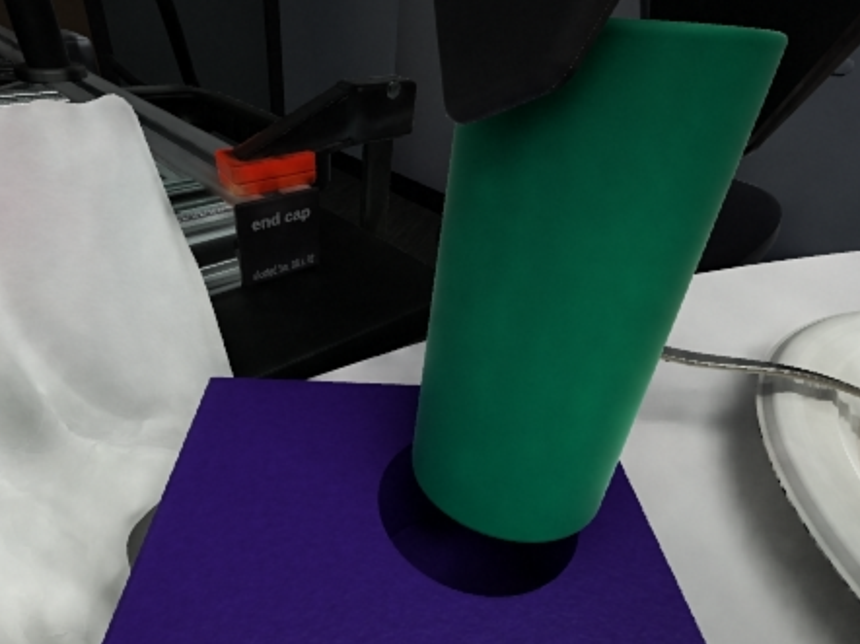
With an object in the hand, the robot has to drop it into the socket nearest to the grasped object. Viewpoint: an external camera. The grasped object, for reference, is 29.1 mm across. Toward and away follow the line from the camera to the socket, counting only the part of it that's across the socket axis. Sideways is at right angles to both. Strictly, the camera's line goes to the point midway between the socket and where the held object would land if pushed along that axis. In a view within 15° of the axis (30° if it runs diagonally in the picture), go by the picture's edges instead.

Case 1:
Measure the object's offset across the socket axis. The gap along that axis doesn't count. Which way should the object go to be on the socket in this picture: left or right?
left
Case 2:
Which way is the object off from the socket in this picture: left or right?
right
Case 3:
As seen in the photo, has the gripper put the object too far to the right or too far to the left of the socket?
It has put it too far to the right.
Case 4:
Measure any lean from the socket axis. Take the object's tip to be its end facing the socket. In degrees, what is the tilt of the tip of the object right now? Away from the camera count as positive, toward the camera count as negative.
-6°
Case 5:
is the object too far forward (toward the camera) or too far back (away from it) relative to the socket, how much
too far back, 6.5 mm
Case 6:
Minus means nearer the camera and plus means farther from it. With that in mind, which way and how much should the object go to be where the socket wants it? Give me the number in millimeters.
-6.5 mm
